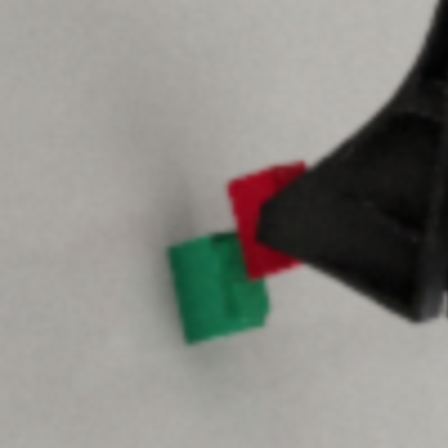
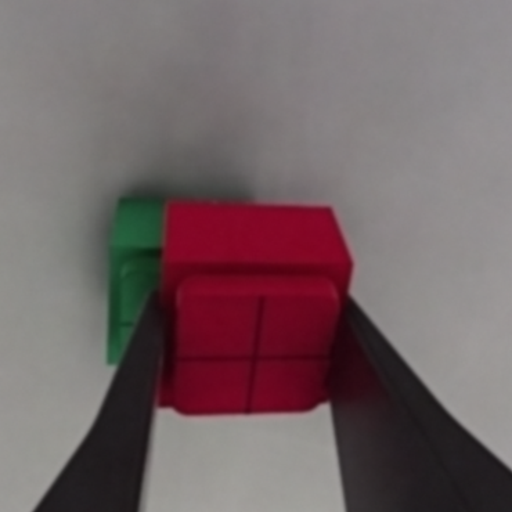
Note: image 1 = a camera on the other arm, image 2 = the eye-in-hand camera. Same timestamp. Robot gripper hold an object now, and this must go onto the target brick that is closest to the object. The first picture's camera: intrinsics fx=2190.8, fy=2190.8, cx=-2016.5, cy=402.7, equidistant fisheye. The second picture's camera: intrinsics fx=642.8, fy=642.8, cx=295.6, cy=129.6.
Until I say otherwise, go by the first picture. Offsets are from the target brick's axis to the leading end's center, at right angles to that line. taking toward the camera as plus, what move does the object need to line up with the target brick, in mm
+11 mm
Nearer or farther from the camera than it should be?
farther
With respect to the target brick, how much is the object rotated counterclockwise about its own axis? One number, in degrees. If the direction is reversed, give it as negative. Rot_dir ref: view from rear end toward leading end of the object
+1.0
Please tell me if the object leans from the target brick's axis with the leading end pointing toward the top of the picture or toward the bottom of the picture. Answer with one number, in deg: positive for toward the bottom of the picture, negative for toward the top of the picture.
+1.2
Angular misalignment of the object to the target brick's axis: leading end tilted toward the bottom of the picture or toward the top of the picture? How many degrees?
1.2 degrees down
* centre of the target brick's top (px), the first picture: (249,277)
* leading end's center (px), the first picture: (256,228)
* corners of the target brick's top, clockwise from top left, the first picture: (225,238), (256,233), (273,315), (242,322)
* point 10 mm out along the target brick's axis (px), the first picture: (272,270)
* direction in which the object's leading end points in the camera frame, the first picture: [-0.04, 0.19, 0.98]
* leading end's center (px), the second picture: (243,272)
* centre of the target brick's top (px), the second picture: (184,324)
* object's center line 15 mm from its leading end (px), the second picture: (250,322)
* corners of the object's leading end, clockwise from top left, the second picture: (166,200), (331,205), (310,334), (159,335)
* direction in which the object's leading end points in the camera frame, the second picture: [-0.15, -0.40, 0.90]
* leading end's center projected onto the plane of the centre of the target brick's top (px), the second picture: (243,267)
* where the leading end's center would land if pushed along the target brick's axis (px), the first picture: (252,229)
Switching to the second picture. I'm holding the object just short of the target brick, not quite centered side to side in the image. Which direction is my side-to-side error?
Rightward.
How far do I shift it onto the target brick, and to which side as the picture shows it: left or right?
13 mm to the left
